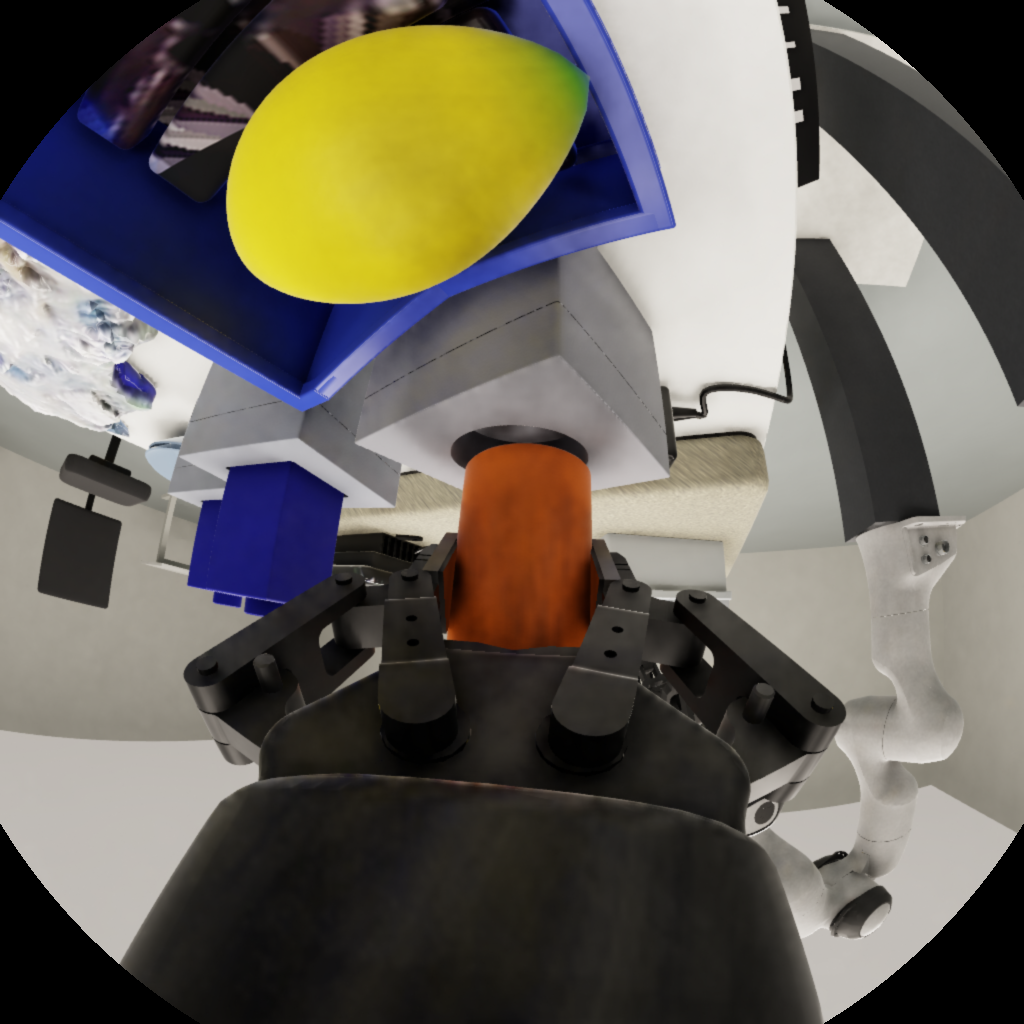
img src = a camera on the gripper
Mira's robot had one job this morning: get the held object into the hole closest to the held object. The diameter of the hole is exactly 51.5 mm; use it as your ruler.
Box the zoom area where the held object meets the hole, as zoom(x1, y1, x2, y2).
zoom(340, 340, 740, 740)
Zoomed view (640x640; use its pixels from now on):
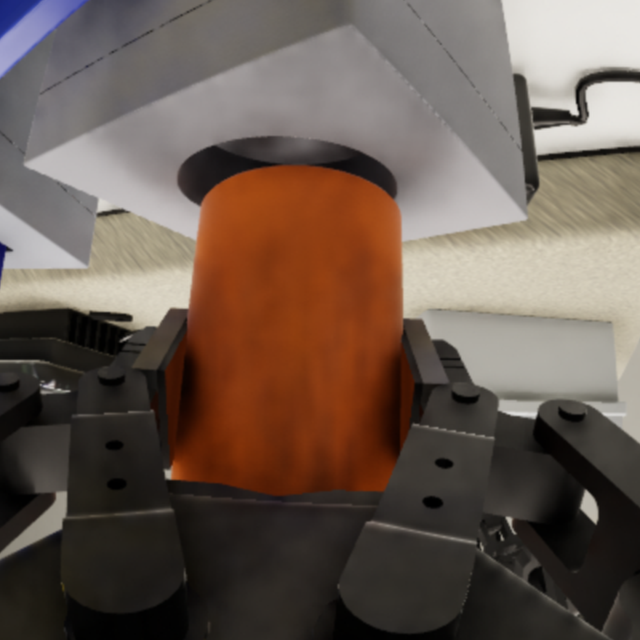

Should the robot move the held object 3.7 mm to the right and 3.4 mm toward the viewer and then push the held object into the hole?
No. That move goes the wrong way. Swing the held object's back end 6 degrees away from the viewer, pivoting on its leading end. Shift the held object 3.7 mm to the left and 3.4 mm toward the viewer. Then guide it straight in.

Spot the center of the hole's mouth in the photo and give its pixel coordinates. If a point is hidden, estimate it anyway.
(286, 189)

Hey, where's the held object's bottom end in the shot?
(300, 217)

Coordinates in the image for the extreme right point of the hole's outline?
(395, 196)

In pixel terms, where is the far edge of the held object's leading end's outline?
(297, 259)

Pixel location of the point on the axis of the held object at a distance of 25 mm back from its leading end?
(295, 315)

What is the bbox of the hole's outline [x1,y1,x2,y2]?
[177, 137, 396, 228]

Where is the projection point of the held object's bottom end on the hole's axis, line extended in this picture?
(285, 211)

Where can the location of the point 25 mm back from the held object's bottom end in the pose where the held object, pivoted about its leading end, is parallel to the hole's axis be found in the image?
(295, 319)

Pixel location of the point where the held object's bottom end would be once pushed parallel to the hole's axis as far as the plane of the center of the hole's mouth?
(301, 196)
